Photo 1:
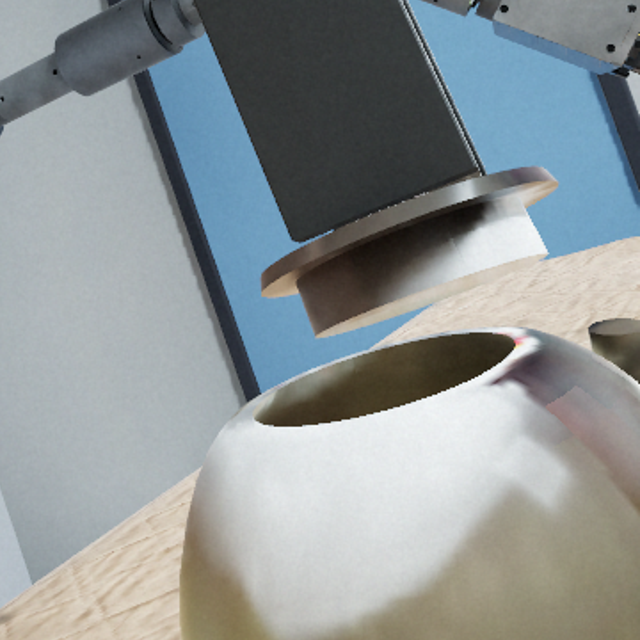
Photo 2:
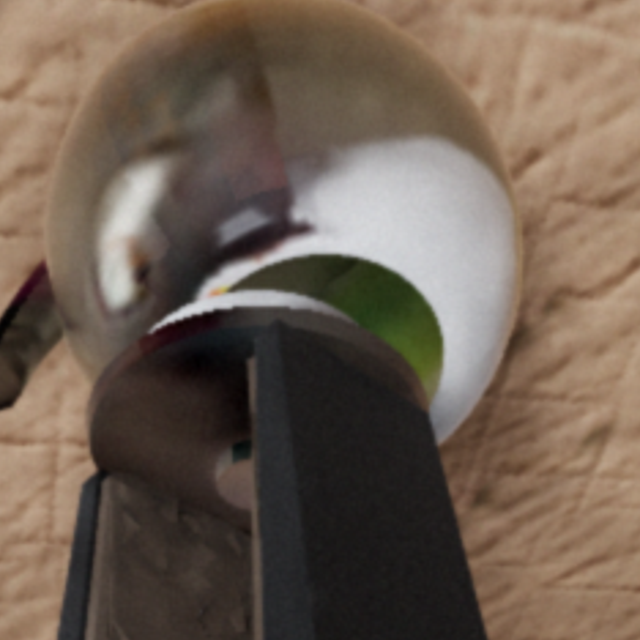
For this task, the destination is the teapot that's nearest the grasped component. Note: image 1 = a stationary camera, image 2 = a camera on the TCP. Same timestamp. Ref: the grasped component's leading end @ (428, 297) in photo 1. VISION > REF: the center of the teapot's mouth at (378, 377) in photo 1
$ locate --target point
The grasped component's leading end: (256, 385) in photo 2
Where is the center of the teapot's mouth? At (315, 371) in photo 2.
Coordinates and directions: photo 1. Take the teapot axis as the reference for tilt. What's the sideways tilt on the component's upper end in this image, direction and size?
Left, 3°

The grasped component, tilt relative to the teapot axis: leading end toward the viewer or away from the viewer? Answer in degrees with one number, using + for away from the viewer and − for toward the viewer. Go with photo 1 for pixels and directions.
-13

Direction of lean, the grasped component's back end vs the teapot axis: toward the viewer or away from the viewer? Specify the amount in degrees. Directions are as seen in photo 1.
13° away
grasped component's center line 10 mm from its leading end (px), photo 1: (401, 235)
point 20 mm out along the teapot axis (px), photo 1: (334, 251)
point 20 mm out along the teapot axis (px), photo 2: (337, 452)
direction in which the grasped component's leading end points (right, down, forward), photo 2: [-0.04, -0.71, 0.71]
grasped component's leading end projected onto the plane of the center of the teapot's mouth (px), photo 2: (250, 351)
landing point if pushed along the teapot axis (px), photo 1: (448, 355)
